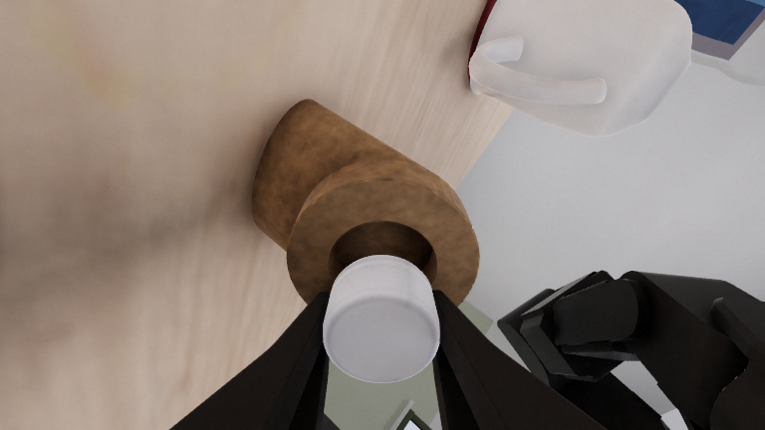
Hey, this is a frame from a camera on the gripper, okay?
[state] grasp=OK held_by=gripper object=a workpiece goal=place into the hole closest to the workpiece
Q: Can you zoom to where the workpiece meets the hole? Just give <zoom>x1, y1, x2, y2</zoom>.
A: <zoom>250, 180, 490, 420</zoom>
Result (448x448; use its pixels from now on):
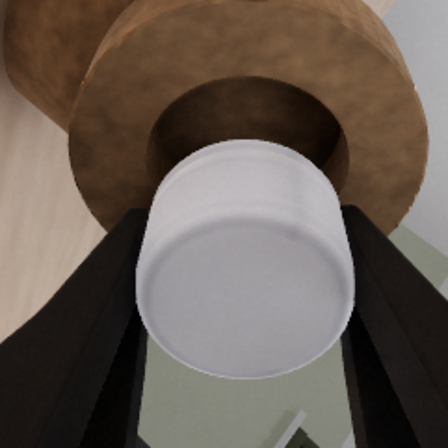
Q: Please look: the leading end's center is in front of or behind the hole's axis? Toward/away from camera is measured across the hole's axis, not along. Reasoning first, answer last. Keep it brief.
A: Leading end at (246, 214), hole at (247, 164)
Gap along the axis ≈ 2.5 mm
Pushed straight in, it lands at (246, 204)
Its miss has a component of 40.5 px away from the viewer
Scale that way ≈ 4.53 px/mm
Offset = 40.5 / 4.53 = 8.9 mm
Answer: behind
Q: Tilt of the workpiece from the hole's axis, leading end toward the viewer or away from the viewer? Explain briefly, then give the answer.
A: If it were straight, the workpiece would be seen about 42° from end-on
It's seen about 36° from end-on
Its tail end leans 42 - 36 = 6° toward the viewer, so its leading end points away from the viewer
Answer: away
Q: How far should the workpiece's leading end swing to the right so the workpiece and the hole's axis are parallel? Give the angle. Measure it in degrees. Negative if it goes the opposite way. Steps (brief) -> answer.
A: Leading end at (246, 214)
20 mm back along its center line: (245, 296)
If it were straight, that would be at (243, 306)
The difference has a component of 1.6 px to the right
At about 6.83 px/mm, that's 1.6 / 6.83 = 0.2 mm
Its tail end leans asin(0.2 / 20) = 1° that way, so its leading end points to the left
Answer: 1
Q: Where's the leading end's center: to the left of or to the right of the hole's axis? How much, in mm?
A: 0.0 mm
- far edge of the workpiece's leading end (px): (244, 285)
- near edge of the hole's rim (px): (249, 76)
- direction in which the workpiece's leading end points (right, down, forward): [0.00, -0.39, 0.92]
